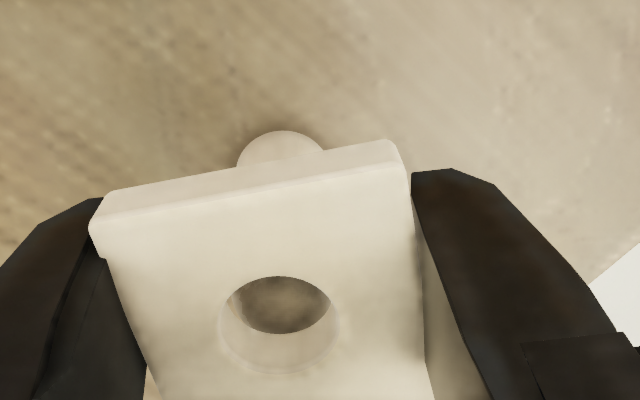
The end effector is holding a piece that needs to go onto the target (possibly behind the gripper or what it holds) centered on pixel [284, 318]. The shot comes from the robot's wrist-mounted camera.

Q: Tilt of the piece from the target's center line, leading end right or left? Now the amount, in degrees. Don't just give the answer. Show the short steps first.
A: Leading end at [282, 288]
10 mm back along its center line: [281, 327]
If it were straight, that would be at [282, 327]
The difference has a component of 0.7 px left
At about 6.8 px/mm, that's 0.7 / 6.8 = 0.1 mm
Its back end leans asin(0.1 / 10) = 1° that way, so its leading end points right
Answer: Right, 1°
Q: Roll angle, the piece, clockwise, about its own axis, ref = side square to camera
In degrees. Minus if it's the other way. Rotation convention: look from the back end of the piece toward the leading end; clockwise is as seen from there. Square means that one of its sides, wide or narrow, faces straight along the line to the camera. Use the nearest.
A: -14
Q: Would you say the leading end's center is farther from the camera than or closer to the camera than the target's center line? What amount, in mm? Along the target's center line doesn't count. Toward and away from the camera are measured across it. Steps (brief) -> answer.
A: Leading end at [282, 288], target at [284, 318]
Gap along the axis ≈ 4.1 mm
Pushed straight on, it lands at [282, 273]
Its miss has a component of 44.4 px closer to the camera
Scale that way ≈ 4.8 px/mm
Offset = 44.4 / 4.8 = 9.2 mm
Answer: Closer, 9.2 mm
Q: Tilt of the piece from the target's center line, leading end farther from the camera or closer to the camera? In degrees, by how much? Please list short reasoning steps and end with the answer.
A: If it were straight, the piece would be seen about 35° from end-on
It's seen about 35° from end-on
Its back end leans 35 - 35 = 0°
Answer: 0°
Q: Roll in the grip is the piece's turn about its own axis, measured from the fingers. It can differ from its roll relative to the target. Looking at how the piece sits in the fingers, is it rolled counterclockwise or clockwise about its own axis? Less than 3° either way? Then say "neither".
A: Counterclockwise
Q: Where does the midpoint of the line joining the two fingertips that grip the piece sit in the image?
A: [274, 245]
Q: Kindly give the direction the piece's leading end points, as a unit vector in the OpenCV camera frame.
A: [-0.05, -0.45, 0.89]
